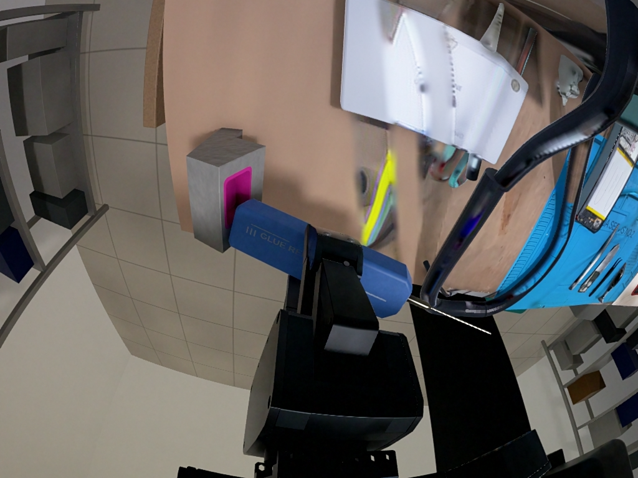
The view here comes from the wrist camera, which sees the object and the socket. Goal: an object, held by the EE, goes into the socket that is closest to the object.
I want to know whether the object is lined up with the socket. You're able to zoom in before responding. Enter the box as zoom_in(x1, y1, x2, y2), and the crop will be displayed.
zoom_in(160, 140, 360, 340)
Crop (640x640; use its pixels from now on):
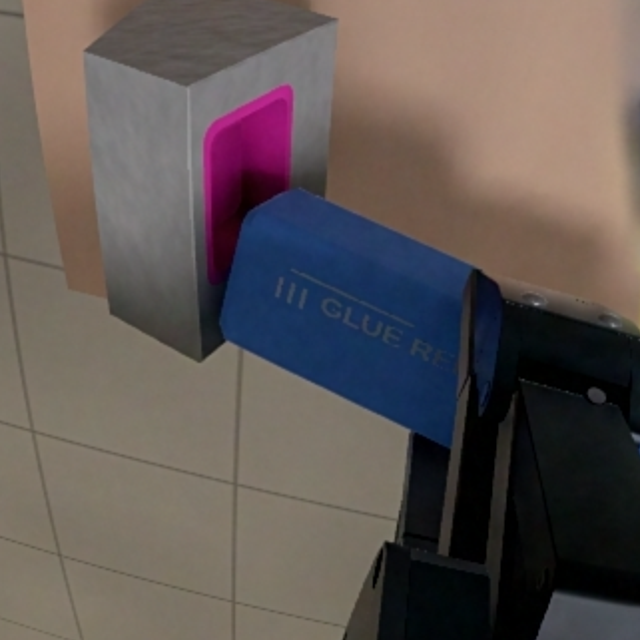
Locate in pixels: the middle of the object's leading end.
(252, 258)
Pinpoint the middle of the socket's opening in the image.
(249, 185)
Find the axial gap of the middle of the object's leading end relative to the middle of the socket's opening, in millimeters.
3.6
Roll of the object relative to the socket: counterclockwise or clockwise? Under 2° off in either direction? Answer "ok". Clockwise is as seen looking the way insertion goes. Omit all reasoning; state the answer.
Clockwise
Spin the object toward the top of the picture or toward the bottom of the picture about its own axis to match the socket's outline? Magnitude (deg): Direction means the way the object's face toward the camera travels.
13° down
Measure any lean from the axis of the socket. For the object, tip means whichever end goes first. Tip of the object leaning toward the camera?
Yes
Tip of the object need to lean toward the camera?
No
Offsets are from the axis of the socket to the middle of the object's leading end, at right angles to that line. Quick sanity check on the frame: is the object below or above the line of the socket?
Below
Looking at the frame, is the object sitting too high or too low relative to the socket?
Too low
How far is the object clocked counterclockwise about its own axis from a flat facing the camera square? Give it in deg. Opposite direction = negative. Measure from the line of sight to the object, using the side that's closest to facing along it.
+30
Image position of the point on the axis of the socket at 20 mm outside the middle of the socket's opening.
(318, 214)
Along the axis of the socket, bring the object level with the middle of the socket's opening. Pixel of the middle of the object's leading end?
(240, 253)
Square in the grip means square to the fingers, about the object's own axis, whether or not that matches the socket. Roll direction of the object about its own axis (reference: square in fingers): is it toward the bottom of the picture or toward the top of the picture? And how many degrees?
6° up
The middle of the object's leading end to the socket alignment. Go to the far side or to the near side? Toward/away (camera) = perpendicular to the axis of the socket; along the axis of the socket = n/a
Near side
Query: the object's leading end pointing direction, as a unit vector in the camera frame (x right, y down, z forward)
[-0.91, -0.41, 0.06]
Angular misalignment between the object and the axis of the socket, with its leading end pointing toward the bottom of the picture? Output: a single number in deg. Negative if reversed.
-1
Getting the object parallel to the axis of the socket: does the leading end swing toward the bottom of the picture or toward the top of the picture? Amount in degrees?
1° down
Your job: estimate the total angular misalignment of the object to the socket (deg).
11
